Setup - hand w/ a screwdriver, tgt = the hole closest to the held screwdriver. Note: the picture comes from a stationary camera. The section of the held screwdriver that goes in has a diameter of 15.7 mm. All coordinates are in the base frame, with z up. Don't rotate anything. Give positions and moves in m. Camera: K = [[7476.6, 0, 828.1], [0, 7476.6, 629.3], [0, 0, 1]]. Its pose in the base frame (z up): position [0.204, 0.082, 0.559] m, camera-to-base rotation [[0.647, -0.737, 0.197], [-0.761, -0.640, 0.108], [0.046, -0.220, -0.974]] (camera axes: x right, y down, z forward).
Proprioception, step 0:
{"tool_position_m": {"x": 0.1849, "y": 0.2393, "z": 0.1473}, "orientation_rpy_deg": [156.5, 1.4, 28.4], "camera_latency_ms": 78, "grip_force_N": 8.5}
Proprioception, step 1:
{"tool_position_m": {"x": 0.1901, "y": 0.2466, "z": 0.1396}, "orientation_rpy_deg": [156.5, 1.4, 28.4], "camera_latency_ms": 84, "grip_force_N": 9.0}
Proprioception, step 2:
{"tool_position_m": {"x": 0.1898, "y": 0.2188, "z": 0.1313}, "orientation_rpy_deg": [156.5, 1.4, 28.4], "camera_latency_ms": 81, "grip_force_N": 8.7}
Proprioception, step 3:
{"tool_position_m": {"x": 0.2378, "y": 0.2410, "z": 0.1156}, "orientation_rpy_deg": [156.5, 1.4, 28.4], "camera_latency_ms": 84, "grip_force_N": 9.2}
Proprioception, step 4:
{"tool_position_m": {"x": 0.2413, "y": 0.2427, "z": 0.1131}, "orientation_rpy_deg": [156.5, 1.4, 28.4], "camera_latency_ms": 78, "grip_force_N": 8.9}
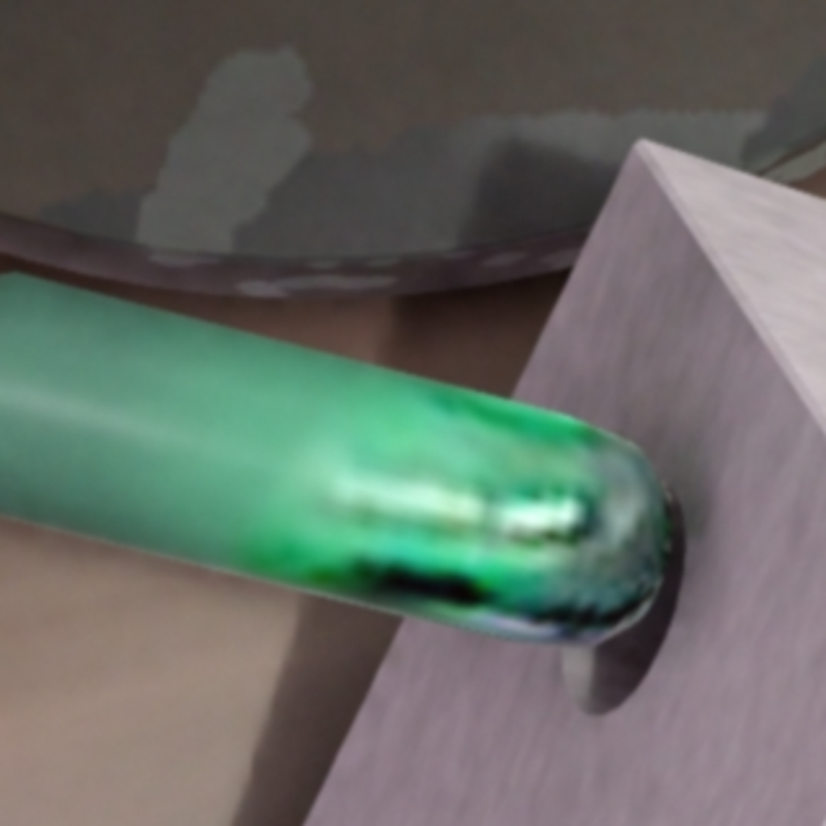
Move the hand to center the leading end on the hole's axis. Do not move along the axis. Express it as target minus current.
{"x": -0.0028, "y": 0.0015, "z": -0.0052}
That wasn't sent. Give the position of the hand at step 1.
{"x": 0.1901, "y": 0.2466, "z": 0.1396}
